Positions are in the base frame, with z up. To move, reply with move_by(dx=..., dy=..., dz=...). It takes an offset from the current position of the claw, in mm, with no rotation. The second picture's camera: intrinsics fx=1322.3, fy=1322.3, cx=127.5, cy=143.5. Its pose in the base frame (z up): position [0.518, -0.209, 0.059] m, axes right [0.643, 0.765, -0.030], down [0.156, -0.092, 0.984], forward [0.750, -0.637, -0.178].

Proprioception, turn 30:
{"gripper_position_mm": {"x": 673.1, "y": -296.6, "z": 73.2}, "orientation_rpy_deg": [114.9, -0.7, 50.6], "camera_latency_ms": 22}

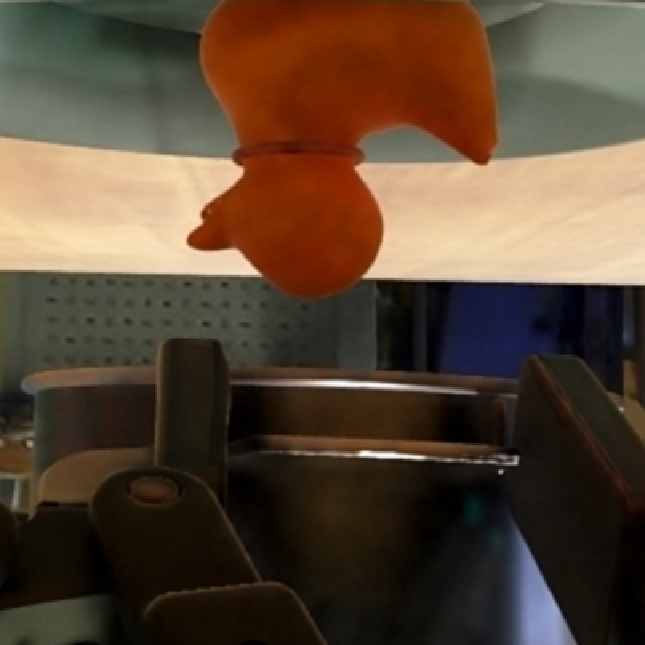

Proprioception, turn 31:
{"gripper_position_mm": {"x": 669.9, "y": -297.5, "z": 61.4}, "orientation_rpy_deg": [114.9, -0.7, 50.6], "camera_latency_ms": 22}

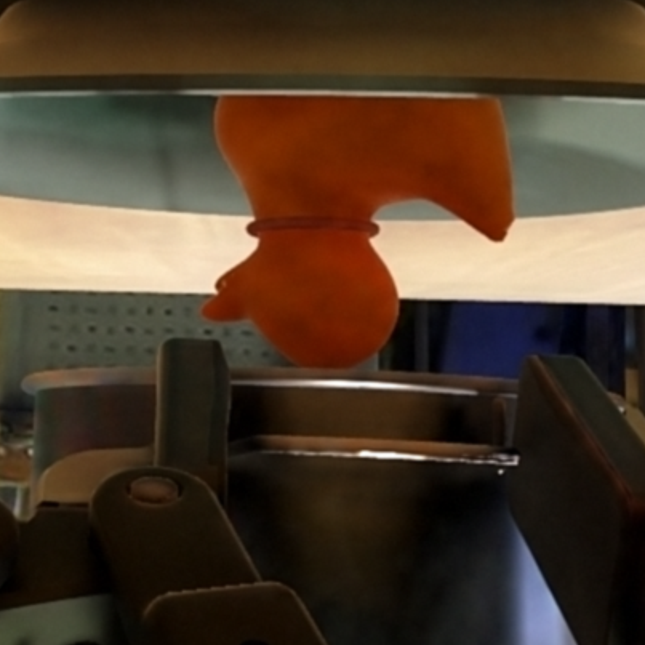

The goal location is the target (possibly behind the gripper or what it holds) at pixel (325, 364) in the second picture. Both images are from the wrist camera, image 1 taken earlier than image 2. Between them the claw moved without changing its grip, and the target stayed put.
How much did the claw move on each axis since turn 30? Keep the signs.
{"x": -3.2, "y": -0.9, "z": -11.8}

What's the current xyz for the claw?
{"x": 669.9, "y": -297.5, "z": 61.4}

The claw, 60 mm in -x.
move_by(dx=-60.0, dy=0.0, dz=0.0)
